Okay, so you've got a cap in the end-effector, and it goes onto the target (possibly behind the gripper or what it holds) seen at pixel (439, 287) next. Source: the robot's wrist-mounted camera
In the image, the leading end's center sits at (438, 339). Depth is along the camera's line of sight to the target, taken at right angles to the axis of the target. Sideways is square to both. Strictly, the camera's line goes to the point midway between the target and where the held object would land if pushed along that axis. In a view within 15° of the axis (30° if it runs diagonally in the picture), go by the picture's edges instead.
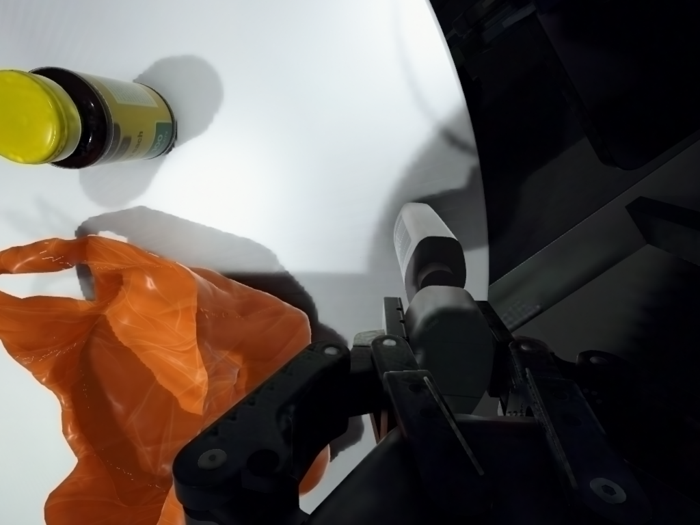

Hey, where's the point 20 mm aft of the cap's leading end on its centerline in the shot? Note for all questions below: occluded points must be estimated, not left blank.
(448, 368)
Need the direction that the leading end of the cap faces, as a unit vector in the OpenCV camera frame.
[0.04, -0.31, 0.95]
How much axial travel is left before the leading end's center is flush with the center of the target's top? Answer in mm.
42.2 mm
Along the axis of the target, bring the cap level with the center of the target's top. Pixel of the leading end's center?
(423, 296)
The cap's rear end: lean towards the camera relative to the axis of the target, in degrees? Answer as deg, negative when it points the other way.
0
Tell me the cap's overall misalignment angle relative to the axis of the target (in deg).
0°
